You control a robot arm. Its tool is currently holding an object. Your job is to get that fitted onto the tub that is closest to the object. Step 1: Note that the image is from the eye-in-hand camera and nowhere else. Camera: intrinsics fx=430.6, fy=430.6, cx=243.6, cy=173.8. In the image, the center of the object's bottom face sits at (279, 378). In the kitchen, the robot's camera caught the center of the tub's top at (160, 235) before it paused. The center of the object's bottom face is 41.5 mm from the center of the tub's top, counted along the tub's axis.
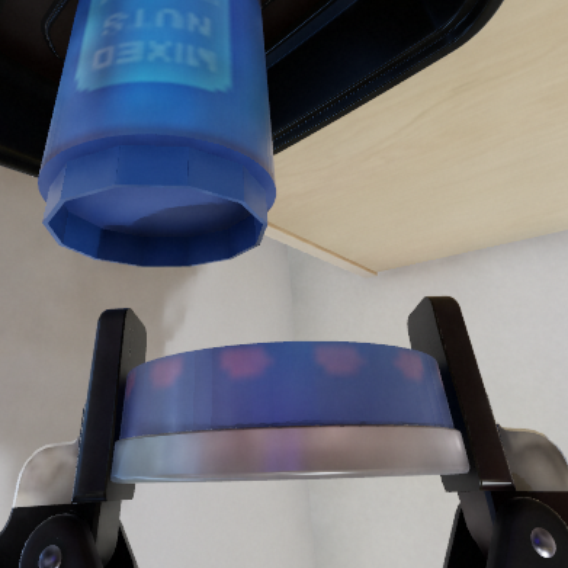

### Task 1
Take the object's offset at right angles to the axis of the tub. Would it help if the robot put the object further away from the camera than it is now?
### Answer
Yes
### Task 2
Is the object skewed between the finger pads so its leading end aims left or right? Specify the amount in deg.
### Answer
0°
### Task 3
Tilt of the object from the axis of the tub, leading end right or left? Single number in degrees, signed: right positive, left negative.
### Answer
1
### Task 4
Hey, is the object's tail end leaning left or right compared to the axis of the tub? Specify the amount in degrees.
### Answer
left, 1°
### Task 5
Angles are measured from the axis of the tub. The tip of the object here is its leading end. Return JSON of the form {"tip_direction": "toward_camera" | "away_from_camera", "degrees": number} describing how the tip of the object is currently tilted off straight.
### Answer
{"tip_direction": "away_from_camera", "degrees": 5}
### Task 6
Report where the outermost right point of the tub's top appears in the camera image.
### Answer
(266, 234)
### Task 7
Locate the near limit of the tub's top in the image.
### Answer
(145, 185)
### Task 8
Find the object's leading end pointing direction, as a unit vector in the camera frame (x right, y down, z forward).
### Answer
[-0.02, -0.82, 0.57]
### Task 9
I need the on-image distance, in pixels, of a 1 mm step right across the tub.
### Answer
3.3
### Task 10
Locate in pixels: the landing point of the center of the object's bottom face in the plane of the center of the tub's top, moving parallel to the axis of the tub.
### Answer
(268, 222)
